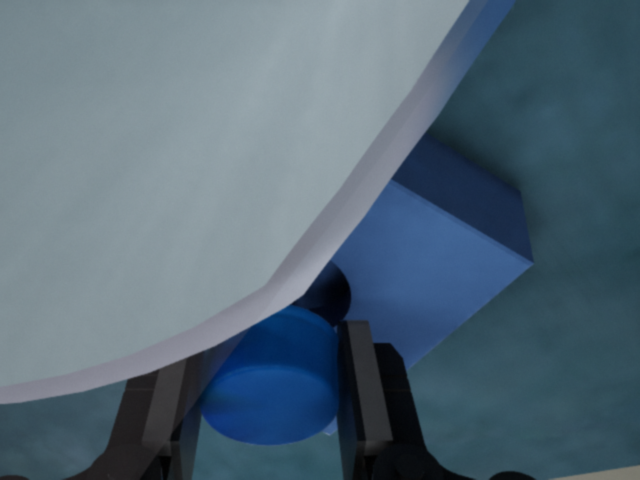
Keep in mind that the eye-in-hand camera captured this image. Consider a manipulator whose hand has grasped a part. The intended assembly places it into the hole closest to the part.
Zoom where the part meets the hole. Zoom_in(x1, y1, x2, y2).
zoom_in(130, 160, 380, 410)
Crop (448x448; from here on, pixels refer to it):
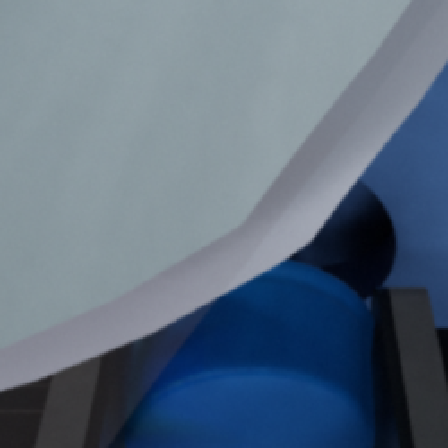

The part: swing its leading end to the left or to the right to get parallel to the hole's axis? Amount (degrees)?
right, 10°

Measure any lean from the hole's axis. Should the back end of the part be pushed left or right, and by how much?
Left, 10°

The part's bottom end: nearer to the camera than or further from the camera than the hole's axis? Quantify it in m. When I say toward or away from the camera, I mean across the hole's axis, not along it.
further, 0.0028 m
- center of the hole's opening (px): (278, 235)
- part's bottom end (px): (253, 335)
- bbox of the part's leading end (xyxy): [128, 248, 375, 411]
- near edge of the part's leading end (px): (275, 248)
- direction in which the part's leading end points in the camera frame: [-0.04, -0.64, 0.77]

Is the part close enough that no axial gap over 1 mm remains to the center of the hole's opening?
no
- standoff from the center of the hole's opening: 0.0162 m
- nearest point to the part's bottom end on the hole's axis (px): (255, 321)
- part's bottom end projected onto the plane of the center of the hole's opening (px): (276, 249)
